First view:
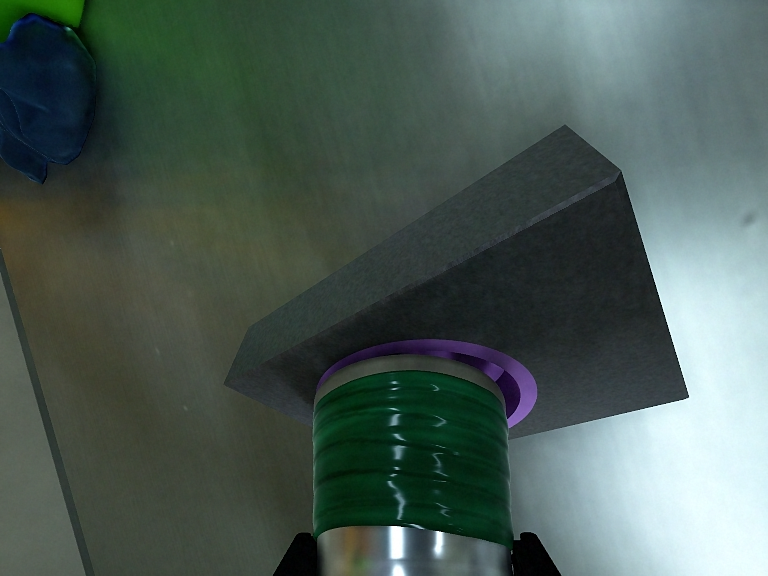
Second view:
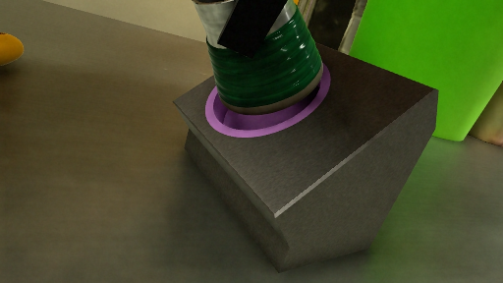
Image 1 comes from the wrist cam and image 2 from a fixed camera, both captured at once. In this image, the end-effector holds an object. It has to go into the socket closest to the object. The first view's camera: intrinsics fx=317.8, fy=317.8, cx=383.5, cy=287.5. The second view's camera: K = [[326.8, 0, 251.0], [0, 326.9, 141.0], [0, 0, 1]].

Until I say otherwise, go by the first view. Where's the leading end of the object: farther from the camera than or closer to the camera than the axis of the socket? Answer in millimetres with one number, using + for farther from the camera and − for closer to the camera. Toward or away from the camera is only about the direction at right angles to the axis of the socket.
-3.6
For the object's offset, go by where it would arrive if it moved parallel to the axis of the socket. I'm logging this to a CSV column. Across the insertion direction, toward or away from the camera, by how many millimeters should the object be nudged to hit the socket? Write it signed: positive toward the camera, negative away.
-3.6
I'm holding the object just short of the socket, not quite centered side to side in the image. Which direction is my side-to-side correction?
Rightward.
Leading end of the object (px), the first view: (407, 408)
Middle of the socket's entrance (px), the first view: (423, 405)
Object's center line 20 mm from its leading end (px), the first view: (409, 480)
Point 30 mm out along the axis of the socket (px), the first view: (430, 517)
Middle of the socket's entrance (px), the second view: (264, 90)
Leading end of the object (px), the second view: (269, 79)
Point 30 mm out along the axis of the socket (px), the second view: (246, 41)
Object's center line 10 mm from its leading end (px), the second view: (264, 63)
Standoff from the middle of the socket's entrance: 2.7 mm
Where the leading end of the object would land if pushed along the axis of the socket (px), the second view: (270, 83)
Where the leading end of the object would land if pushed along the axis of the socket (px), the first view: (407, 400)
